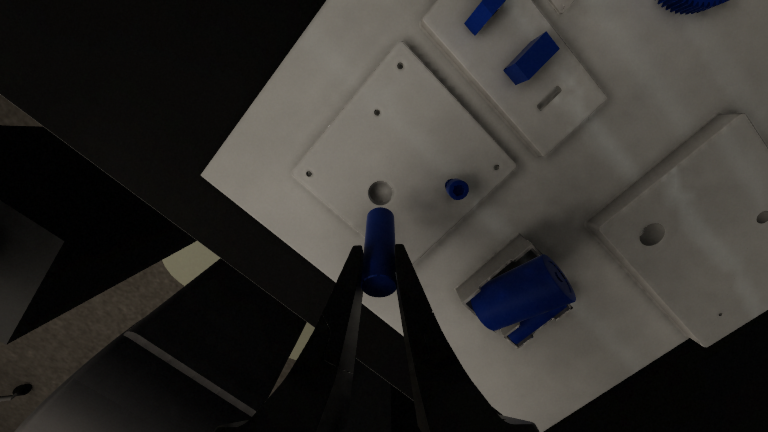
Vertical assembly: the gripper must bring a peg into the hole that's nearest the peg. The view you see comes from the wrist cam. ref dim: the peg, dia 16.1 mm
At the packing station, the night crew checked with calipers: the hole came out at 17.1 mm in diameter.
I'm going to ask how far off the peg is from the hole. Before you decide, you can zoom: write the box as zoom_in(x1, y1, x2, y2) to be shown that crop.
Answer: zoom_in(270, 150, 420, 300)
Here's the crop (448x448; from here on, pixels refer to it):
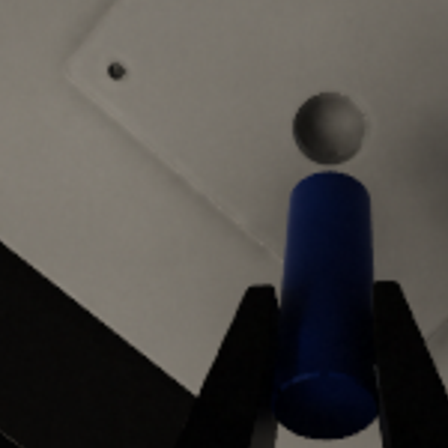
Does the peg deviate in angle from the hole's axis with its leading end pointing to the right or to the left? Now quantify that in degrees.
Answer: 0°
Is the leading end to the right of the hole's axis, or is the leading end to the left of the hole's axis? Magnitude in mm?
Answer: right, 0.8 mm
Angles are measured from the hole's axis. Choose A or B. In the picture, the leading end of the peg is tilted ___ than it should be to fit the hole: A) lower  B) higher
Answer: B
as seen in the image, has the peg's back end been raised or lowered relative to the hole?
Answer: it's been lowered.
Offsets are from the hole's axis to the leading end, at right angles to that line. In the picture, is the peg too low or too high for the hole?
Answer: It's too low in the picture.
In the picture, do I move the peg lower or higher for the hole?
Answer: Move it higher in the picture.
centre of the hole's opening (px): (330, 129)
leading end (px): (330, 202)
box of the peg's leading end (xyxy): [289, 169, 370, 233]
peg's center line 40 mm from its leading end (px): (326, 362)
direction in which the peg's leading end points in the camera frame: [0.00, -0.62, 0.79]
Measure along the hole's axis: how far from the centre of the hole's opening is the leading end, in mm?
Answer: Unclear when looking along the axis: probably 29 to 48 mm. A side view would help.
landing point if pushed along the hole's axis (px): (333, 161)
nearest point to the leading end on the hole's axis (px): (325, 164)
